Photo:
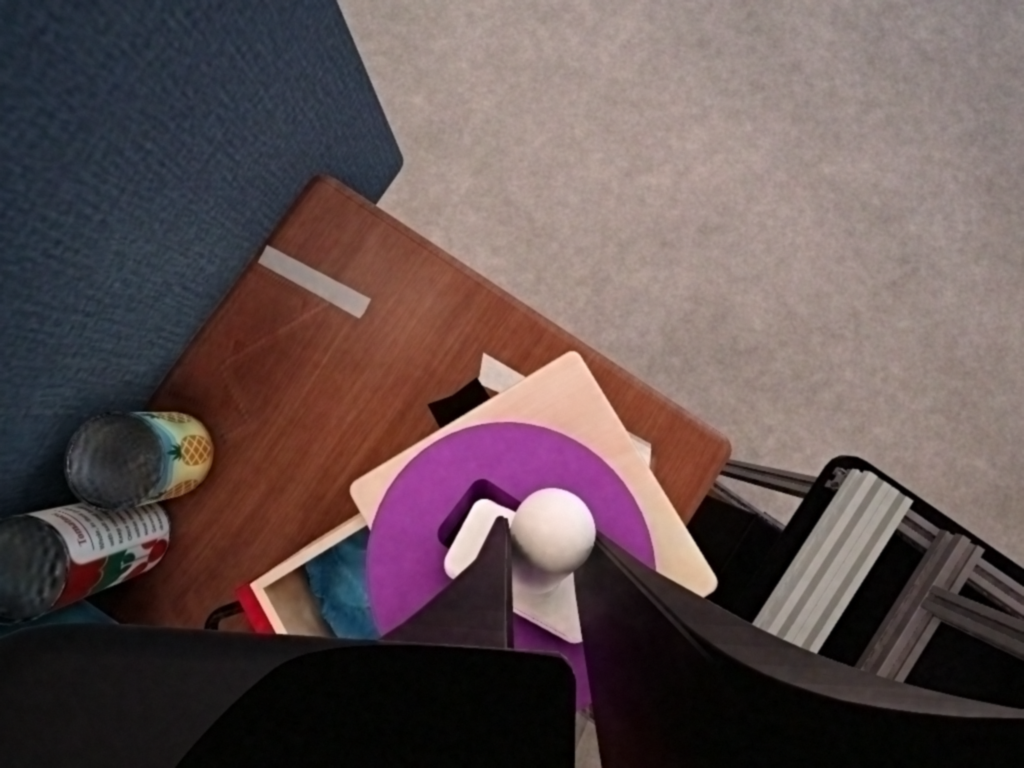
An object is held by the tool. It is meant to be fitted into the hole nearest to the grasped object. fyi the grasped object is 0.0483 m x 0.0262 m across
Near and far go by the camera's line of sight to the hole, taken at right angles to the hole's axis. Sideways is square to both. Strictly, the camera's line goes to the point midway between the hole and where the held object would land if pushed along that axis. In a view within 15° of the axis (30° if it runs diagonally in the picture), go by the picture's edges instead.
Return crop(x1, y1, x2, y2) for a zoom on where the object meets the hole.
crop(340, 408, 700, 768)
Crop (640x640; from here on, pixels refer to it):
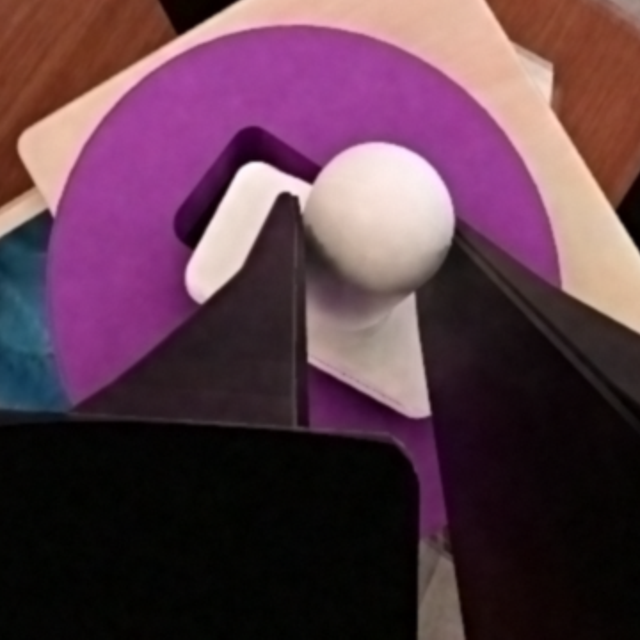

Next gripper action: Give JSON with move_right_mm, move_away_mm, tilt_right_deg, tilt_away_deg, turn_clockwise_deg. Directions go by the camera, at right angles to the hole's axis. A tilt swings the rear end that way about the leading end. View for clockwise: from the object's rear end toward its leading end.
{"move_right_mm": -6.3, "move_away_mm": 6.4, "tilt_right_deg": -1, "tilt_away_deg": 3, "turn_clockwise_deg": 8}

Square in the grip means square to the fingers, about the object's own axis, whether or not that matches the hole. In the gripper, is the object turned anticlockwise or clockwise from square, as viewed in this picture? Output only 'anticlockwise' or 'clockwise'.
clockwise
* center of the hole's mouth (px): [313, 244]
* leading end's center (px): [330, 286]
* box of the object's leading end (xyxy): [176, 163, 476, 428]
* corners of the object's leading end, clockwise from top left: [245, 163], [476, 281], [428, 428], [176, 291]
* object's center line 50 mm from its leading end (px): [387, 206]
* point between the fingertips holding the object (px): [350, 216]
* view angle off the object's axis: 14 deg
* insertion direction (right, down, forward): [-0.13, 0.58, 0.80]
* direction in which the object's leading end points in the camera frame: [-0.12, 0.54, 0.83]
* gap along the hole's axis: 4 mm
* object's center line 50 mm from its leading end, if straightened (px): [389, 188]
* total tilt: 3 deg
